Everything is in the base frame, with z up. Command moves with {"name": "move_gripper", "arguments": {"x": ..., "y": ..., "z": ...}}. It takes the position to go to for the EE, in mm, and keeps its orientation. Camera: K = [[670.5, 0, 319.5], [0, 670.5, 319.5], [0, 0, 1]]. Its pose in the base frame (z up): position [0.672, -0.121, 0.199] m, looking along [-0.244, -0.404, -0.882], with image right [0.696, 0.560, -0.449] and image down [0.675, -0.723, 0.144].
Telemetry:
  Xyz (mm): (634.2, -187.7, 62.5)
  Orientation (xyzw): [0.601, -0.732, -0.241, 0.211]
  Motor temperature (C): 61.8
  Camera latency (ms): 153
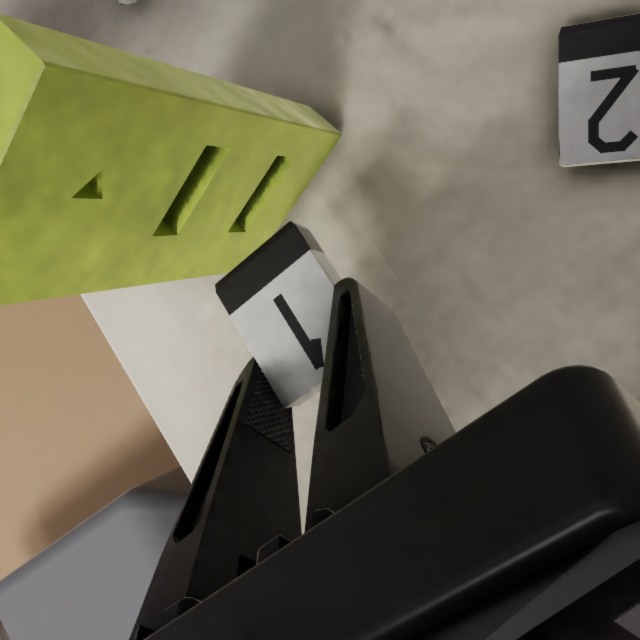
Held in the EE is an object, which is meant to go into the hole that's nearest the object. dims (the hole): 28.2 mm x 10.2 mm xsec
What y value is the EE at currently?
-187.7 mm

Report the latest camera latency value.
153 ms

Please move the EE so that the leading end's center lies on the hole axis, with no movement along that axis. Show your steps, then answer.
Now at (634.2, -187.7, 62.5)
Move by (0.0, -1.7, -2.5)
x: 634.2 + 0.0 = 634.2
y: -187.7 - 1.7 = -189.4
z: 62.5 - 2.5 = 60.0
=> {"name": "move_gripper", "arguments": {"x": 634.2, "y": -189.4, "z": 60.0}}
